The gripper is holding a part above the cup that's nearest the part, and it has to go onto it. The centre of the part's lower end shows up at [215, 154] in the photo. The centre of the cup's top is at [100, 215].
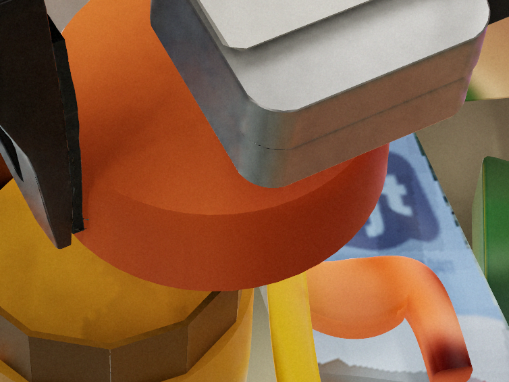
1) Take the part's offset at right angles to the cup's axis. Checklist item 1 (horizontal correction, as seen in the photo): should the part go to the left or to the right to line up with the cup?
Left
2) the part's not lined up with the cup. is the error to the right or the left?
to the right
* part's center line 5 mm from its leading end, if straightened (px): [216, 140]
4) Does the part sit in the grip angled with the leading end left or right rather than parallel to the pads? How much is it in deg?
0°
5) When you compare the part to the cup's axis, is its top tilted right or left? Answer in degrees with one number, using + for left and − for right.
2
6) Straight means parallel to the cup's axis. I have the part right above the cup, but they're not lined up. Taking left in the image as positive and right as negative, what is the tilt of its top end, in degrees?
2°
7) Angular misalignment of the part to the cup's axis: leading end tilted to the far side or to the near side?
near side
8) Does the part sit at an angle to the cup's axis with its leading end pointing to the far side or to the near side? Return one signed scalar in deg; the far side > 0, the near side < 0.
-5
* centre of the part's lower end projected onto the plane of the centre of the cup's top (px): [213, 194]
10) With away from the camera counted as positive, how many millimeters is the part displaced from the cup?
5.3 mm
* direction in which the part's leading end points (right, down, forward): [-0.04, 0.62, 0.78]
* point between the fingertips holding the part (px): [225, 155]
